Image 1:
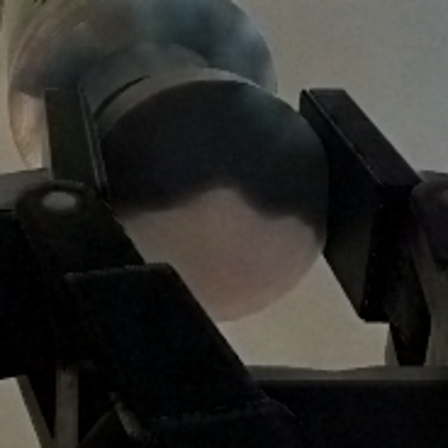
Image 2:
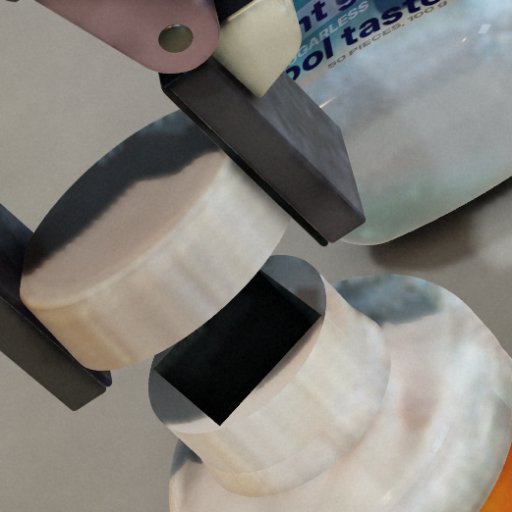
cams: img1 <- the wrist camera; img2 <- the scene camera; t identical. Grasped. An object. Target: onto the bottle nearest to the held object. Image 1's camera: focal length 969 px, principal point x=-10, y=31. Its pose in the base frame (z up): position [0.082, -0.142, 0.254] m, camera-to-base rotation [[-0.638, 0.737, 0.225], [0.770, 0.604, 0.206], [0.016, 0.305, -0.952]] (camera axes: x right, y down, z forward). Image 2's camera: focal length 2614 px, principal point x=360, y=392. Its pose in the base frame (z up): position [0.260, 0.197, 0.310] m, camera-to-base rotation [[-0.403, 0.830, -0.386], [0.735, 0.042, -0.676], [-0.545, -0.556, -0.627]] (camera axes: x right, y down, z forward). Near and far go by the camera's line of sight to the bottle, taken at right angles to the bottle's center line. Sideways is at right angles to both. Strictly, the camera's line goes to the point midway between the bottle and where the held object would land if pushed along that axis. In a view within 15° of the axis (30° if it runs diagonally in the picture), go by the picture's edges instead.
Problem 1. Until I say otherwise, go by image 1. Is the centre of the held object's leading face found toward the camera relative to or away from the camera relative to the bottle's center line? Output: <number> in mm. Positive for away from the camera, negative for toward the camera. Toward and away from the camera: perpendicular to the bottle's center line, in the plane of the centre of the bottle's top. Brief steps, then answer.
Image 1: leading end at x=193, y=182, bottle at x=164, y=151
Image 2: leading end at x=182, y=265, bottle at x=235, y=342
Let g be the gap along the axis, d the offset away from image 1's camera, and s the offset to the right in image 1
s ≈ 2.4 mm
In image 1 it looks 6.6 mm out along the axis: 0.45 g + 0.89 d - 0.01 s = 6.6
In image 2 it looks 12.7 mm out along the axis: 0.81 g - 0.59 d + 0.04 s = 12.7
Solving: g = 15.3 mm, d = -0.3 mm
Final answer: -0.3
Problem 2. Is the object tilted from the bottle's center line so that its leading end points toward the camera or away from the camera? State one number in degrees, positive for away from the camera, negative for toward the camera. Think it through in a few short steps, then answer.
Leading end at x=193, y=182
10 mm back along its center line: x=206, y=198
If it were straight, that would be at x=207, y=210
The difference has a component of 10.6 px toward the camera
At about 5.59 px/mm, that's 10.6 / 5.59 = 1.9 mm
Its tail end leans asin(1.9 / 10) = 11° that way, so its leading end points away from the camera
Final answer: 11
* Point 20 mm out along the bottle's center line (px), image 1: x=186, y=203
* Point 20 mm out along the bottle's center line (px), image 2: x=152, y=259
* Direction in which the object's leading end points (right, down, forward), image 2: [0.58, 0.67, 0.46]
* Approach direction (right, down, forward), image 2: [0.55, 0.56, 0.63]
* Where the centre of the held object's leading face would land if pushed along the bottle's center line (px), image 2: x=246, y=328
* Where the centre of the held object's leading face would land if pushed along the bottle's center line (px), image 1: x=175, y=144
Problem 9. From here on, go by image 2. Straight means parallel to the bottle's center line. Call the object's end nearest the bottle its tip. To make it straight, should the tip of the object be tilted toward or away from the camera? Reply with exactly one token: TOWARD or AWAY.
AWAY
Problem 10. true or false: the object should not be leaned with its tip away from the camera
false
